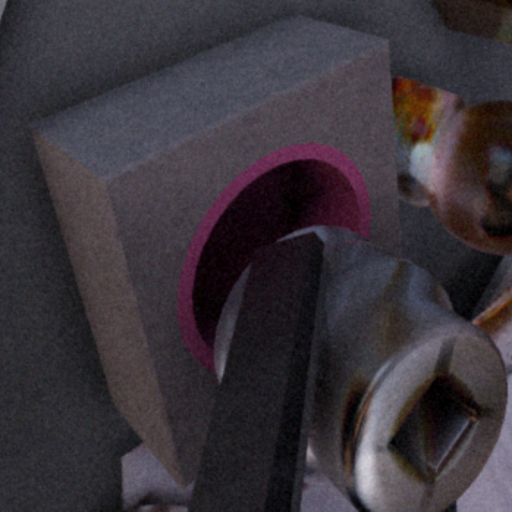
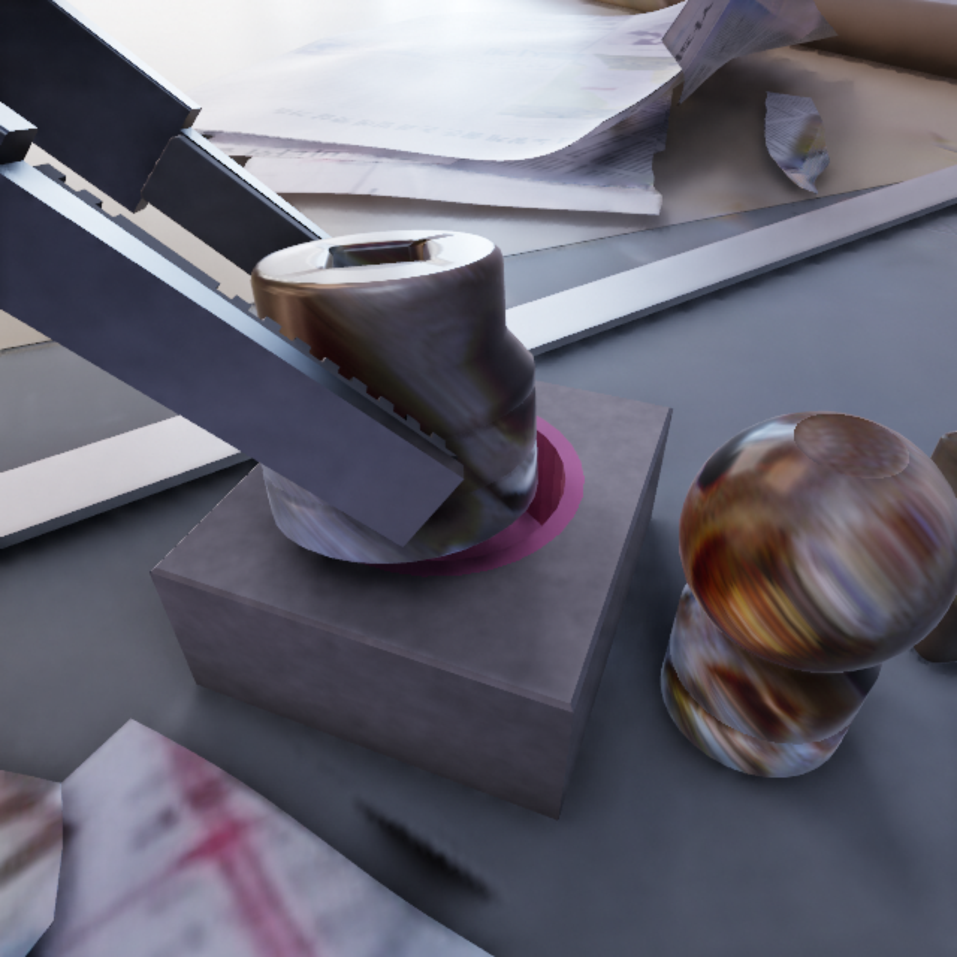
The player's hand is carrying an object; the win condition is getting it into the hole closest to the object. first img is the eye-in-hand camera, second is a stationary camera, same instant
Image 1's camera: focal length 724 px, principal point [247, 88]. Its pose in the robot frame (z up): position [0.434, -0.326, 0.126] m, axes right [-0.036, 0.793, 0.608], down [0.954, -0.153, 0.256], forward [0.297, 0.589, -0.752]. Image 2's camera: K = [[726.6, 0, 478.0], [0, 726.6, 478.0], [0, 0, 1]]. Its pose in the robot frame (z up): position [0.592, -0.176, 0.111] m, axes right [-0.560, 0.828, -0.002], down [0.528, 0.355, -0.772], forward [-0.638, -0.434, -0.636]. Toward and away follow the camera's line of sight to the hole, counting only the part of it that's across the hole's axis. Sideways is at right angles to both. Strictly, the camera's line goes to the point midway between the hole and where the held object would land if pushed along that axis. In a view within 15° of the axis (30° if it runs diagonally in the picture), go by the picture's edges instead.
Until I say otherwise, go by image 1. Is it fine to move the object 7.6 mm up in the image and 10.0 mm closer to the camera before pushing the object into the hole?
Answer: Not yet. Swing the object's tail end 11° farther from the camera, pivoting on its leading end. Then make that move, and slide it straight in.
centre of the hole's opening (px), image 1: [283, 262]
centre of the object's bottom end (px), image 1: [305, 324]
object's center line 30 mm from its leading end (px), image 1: [402, 402]
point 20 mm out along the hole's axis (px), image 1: [353, 309]
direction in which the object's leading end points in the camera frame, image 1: [-0.48, -0.16, 0.86]
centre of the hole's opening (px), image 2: [442, 472]
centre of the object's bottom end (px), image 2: [406, 490]
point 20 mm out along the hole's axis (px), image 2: [437, 377]
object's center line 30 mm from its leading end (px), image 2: [384, 310]
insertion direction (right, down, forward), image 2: [0.00, 0.77, 0.64]
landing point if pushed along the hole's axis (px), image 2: [408, 514]
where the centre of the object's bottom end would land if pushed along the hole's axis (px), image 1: [288, 311]
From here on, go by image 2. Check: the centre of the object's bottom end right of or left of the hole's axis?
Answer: left
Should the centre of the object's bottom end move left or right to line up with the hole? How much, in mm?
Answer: right, 6.3 mm
